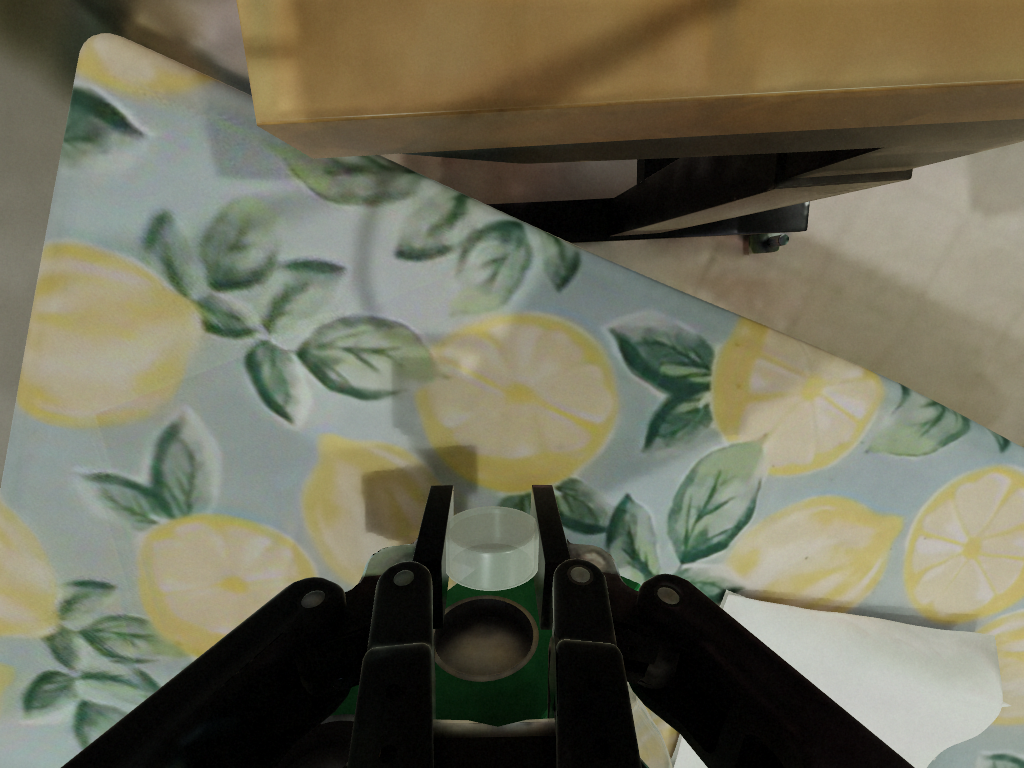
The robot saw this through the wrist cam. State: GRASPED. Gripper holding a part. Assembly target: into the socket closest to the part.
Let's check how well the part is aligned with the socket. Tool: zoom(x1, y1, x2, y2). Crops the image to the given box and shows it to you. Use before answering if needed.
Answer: zoom(300, 448, 620, 768)
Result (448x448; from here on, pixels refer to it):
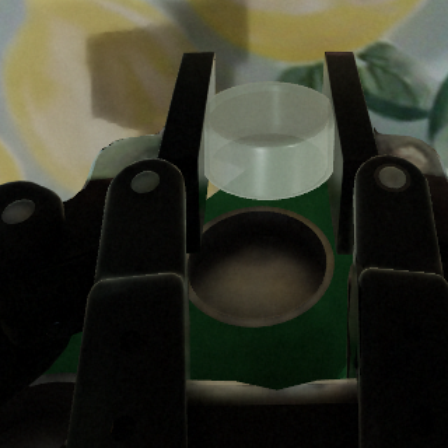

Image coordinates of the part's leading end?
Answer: (268, 162)

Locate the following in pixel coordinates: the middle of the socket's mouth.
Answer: (257, 259)

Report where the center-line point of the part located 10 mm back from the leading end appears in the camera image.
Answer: (269, 116)

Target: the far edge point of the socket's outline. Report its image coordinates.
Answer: (257, 210)

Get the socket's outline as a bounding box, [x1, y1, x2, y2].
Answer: [187, 210, 326, 319]

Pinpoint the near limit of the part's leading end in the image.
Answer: (269, 203)

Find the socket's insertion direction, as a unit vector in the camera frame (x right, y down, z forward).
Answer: [-0.01, 0.97, 0.24]

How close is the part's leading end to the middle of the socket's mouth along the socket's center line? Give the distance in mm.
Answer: 28 mm

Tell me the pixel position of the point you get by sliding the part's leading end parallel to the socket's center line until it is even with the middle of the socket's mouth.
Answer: (269, 273)

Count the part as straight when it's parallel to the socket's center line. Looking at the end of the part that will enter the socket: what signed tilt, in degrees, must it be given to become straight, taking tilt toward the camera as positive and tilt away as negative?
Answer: -5°

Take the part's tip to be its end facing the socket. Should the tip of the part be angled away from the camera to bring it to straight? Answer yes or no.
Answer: yes

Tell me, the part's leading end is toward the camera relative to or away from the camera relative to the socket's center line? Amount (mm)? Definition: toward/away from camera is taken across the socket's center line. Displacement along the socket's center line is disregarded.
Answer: Toward, 4 mm

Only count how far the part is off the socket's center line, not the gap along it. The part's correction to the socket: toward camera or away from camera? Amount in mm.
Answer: Away from camera, 4 mm.

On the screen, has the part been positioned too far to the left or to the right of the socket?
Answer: It has been positioned too far to the right.

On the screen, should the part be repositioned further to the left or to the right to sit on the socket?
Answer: It should be repositioned further to the left.
